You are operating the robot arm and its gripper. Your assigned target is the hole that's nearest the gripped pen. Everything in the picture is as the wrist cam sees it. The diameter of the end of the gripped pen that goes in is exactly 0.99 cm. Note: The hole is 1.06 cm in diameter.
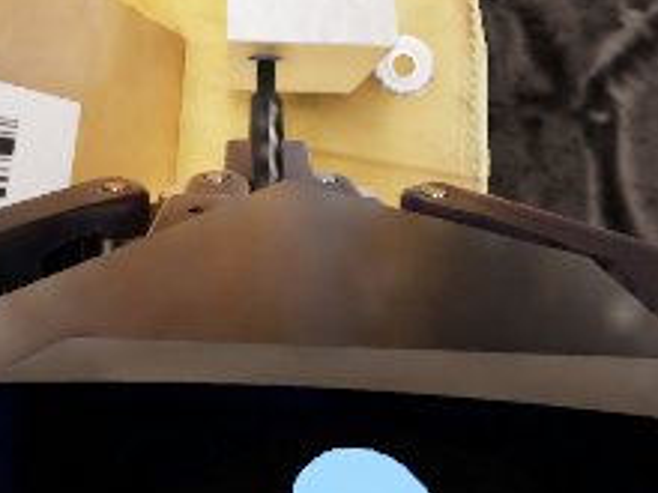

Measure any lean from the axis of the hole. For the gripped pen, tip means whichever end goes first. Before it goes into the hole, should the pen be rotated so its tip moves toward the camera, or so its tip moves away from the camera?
It should be rotated so its tip moves toward the camera.

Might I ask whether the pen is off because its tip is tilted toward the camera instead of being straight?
No

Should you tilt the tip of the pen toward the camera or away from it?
toward
